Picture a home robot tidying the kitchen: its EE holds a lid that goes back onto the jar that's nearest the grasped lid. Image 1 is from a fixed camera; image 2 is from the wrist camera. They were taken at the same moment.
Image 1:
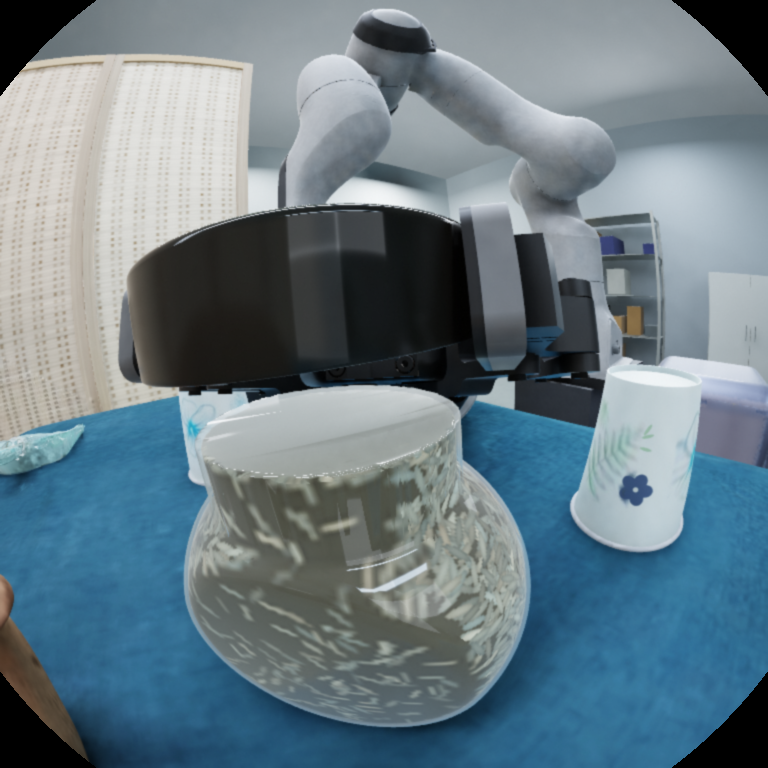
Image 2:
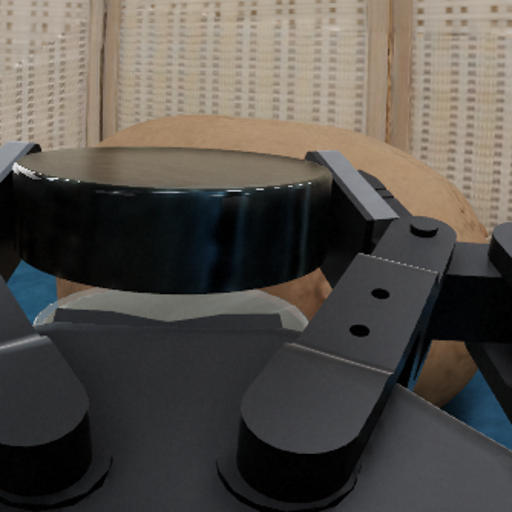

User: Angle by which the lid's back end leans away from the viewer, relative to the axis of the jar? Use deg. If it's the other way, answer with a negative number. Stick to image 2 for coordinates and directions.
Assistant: 1

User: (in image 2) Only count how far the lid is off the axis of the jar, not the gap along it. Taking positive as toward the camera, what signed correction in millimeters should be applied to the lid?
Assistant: +4 mm

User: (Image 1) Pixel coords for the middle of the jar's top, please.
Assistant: (324, 413)

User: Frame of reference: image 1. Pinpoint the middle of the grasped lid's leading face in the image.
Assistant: (308, 344)

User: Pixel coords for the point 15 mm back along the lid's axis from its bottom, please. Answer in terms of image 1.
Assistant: (299, 268)

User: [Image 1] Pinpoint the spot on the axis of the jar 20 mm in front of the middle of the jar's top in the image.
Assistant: (314, 320)

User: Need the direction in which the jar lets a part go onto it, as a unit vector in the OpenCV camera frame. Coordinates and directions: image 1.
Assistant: [0.08, 0.97, 0.22]

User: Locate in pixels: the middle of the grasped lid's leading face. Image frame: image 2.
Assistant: (170, 245)

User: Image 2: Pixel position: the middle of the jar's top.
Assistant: (171, 321)

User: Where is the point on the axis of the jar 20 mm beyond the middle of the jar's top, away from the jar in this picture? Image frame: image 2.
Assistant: (171, 229)

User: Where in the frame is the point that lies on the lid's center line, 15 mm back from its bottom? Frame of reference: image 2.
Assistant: (172, 174)

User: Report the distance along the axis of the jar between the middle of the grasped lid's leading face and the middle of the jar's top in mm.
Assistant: 16 mm

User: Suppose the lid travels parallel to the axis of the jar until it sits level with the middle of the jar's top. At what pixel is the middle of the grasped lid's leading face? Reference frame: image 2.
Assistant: (170, 314)

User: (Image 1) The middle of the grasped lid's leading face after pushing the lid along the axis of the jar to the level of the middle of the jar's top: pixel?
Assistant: (318, 420)

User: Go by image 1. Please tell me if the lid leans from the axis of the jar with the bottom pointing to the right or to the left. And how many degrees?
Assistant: right, 2°

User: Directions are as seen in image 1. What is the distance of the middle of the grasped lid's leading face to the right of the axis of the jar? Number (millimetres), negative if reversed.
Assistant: -2
